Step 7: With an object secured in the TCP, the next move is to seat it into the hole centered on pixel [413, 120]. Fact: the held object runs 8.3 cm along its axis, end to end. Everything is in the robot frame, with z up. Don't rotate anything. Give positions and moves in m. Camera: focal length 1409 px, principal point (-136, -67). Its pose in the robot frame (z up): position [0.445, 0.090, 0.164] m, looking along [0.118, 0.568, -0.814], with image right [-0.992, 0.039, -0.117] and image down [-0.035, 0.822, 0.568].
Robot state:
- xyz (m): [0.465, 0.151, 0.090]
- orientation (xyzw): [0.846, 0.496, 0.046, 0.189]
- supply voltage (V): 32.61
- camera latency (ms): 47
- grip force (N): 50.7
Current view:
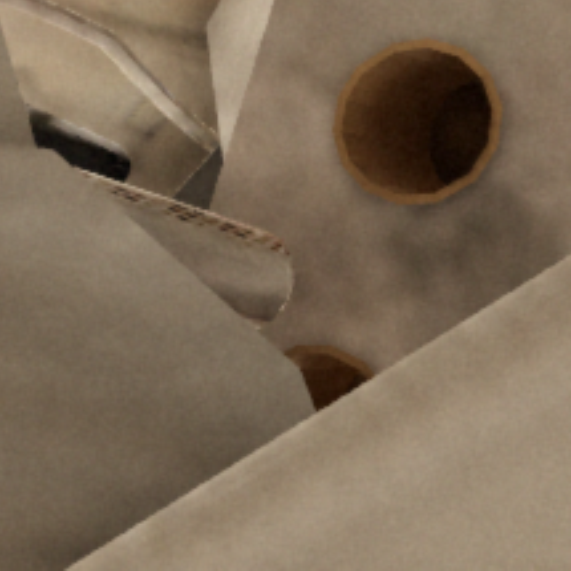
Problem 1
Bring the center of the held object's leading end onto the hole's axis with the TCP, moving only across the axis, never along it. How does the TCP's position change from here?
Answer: [-0.004, -0.012, -0.008]
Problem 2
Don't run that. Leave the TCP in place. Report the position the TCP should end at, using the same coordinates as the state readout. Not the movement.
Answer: [0.465, 0.151, 0.090]
